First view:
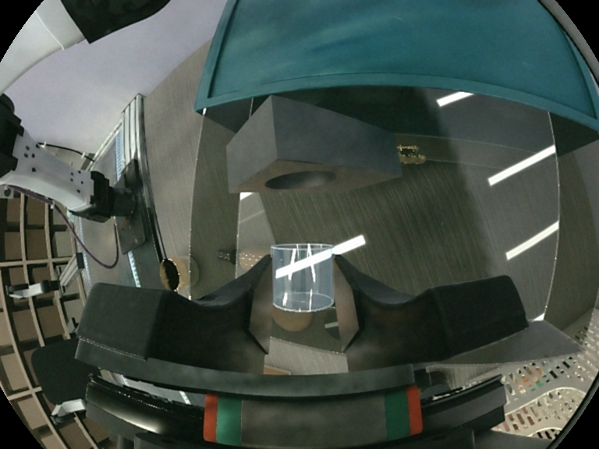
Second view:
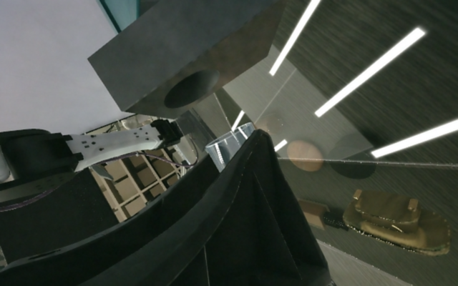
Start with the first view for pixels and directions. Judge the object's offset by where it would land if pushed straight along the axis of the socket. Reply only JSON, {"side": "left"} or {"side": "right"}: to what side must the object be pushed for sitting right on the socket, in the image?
{"side": "right"}

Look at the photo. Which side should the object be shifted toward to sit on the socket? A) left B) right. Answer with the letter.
B

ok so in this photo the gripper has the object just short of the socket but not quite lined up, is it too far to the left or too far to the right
too far to the left

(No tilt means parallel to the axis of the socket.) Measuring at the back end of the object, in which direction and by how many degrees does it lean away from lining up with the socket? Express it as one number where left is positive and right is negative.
+7°

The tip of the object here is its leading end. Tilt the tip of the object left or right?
Left

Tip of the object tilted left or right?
Right

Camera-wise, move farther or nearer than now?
Nearer

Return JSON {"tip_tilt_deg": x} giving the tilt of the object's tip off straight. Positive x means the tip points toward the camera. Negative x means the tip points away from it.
{"tip_tilt_deg": 2}
